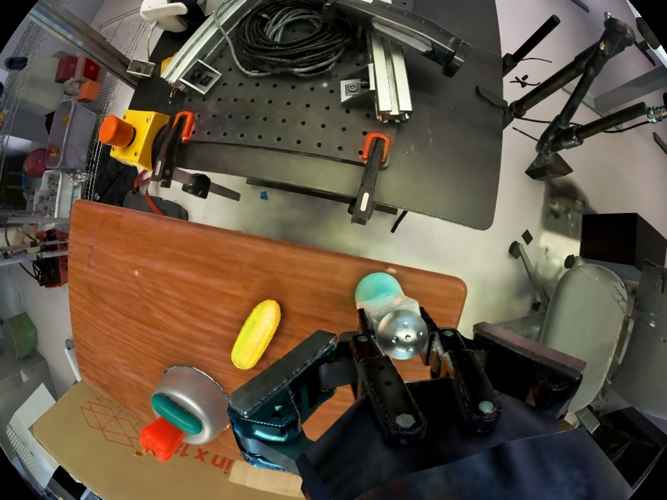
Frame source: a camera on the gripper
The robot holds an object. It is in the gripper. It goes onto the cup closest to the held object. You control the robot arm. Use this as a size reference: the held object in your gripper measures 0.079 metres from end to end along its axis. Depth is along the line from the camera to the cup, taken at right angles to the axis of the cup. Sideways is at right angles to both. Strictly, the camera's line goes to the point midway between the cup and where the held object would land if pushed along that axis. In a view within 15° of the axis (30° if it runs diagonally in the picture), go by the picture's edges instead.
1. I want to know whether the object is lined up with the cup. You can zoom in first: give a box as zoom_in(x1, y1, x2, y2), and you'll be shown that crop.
zoom_in(300, 220, 470, 390)
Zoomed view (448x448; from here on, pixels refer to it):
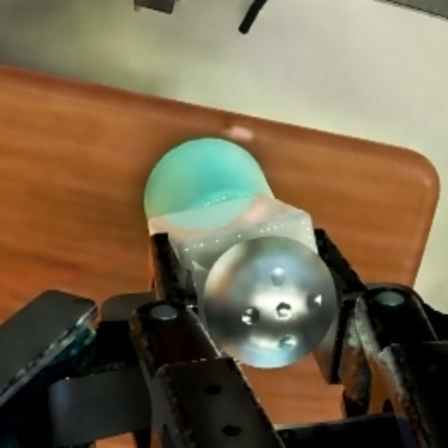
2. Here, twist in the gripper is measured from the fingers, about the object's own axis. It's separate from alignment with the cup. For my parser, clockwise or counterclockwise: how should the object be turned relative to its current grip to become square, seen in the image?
clockwise
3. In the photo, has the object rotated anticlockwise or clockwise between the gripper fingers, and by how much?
It has rotated 11° anticlockwise between the fingers.
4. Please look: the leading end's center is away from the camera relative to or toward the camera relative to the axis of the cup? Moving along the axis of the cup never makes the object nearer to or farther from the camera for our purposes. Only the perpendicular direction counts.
toward
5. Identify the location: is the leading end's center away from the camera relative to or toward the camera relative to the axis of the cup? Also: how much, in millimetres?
4.5 mm toward
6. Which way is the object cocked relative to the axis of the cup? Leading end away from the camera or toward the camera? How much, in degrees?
12° away
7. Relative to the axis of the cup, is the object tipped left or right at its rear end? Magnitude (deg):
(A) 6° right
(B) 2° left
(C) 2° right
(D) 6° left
A
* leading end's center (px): (217, 263)
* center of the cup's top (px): (234, 251)
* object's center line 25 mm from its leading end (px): (232, 274)
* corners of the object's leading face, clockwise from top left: (146, 218), (263, 191), (286, 307), (170, 334)
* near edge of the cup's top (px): (208, 198)
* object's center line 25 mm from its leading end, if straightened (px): (231, 296)
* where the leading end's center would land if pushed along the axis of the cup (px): (210, 247)
